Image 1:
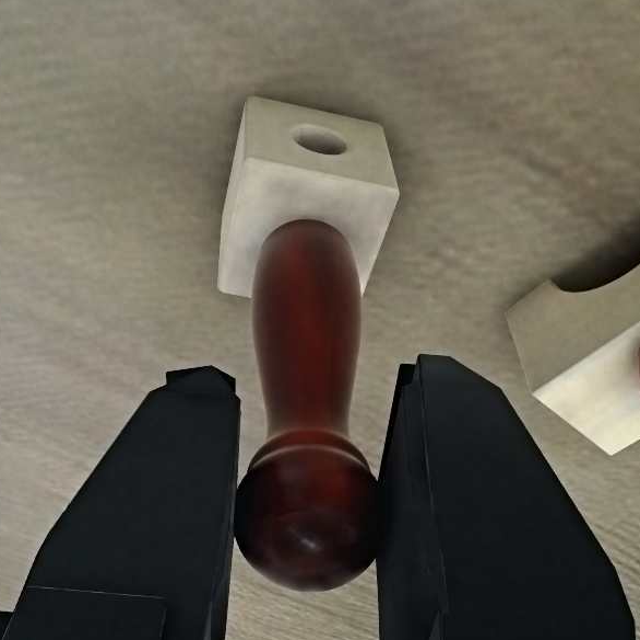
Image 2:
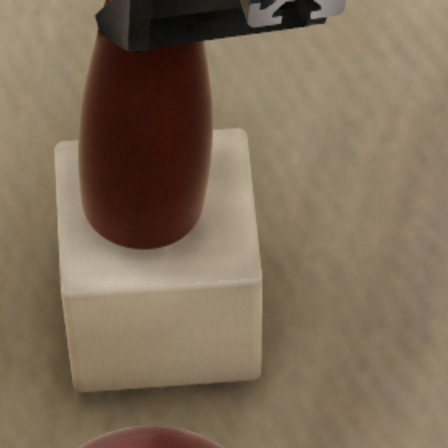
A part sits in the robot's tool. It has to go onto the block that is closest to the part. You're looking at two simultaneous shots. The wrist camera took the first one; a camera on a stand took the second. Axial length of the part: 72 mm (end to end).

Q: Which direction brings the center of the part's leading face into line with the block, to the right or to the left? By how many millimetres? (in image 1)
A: Left, 0.3 mm
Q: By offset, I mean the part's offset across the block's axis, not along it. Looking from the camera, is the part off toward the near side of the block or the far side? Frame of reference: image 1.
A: Far side
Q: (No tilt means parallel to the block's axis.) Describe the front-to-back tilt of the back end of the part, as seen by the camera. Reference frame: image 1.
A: Leaning toward the camera
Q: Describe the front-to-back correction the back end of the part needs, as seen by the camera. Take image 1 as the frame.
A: Leaning away from the camera
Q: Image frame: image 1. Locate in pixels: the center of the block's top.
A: (303, 246)
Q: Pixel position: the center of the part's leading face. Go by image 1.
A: (305, 260)
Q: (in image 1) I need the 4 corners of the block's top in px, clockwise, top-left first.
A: (244, 159), (402, 193), (354, 321), (216, 294)
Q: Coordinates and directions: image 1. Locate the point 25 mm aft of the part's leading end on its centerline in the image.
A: (306, 336)
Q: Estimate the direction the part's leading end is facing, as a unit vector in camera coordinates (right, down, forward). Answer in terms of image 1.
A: [0.04, -0.60, 0.80]
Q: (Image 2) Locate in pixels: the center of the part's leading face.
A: (142, 204)
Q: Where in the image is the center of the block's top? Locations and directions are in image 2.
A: (155, 205)
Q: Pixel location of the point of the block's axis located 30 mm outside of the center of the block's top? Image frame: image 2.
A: (147, 74)
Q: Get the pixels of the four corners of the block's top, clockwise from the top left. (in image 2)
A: (53, 137), (246, 123), (262, 277), (60, 291)
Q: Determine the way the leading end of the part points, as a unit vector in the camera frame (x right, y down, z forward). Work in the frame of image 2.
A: [0.00, 0.57, 0.82]
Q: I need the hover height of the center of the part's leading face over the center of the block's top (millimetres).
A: 1.7 mm
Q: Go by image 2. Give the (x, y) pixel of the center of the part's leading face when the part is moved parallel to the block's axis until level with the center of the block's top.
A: (142, 210)
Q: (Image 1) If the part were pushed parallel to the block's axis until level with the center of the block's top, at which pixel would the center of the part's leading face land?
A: (305, 255)
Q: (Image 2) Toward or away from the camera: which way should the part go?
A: Away from the camera
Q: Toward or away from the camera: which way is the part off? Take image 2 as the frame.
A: Toward the camera
